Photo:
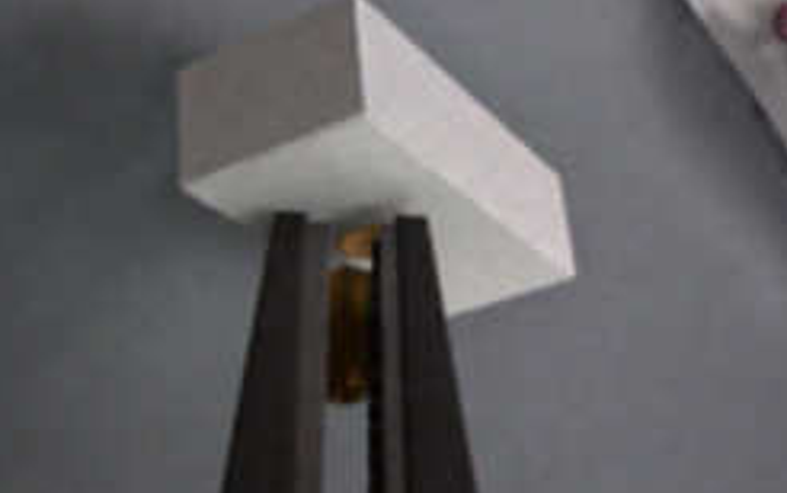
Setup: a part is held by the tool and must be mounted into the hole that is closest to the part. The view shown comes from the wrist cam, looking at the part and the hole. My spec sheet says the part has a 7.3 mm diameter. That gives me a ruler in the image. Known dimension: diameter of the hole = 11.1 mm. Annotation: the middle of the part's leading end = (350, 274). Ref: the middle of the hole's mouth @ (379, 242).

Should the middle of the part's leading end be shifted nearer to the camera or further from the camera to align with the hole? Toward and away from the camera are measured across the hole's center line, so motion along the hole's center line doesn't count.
Nearer
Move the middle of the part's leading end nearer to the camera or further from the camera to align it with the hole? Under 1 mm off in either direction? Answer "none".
Nearer
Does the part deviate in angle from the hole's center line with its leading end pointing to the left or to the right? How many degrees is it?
Right, 8 deg
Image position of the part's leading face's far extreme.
(351, 285)
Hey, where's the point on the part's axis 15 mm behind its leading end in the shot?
(344, 369)
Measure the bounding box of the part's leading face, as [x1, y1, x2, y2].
[325, 263, 375, 285]
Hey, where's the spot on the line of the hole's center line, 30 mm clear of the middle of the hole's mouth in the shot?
(398, 438)
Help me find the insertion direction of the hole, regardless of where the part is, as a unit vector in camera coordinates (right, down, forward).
[-0.08, -0.91, 0.41]
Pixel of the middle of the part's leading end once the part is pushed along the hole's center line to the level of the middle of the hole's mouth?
(348, 253)
